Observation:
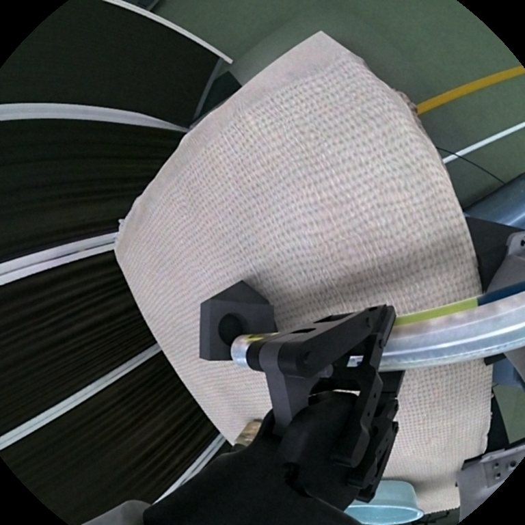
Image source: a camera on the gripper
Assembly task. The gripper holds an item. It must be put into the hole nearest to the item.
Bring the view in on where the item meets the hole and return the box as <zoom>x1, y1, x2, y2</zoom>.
<zoom>170, 280, 300, 410</zoom>
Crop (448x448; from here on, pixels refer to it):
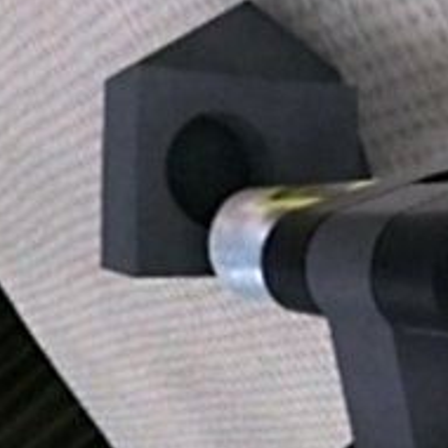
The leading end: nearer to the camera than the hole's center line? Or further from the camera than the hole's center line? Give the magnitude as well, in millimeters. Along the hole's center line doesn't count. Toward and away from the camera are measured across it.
9.5 mm further
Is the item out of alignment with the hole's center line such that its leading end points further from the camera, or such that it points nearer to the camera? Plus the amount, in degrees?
10° nearer
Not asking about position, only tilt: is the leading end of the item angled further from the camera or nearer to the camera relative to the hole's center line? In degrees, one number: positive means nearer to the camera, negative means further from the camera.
10
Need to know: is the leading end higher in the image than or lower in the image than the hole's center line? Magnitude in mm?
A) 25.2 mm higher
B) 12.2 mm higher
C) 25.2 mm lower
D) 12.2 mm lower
C
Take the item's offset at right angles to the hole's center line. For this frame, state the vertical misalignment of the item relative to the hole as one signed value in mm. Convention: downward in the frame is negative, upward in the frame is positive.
-25.2 mm
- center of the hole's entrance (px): [221, 170]
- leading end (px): [253, 243]
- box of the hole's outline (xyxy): [164, 110, 274, 229]
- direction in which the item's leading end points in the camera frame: [-0.67, 0.27, 0.69]
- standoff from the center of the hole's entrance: 4.7 mm
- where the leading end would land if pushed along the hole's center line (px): [247, 243]
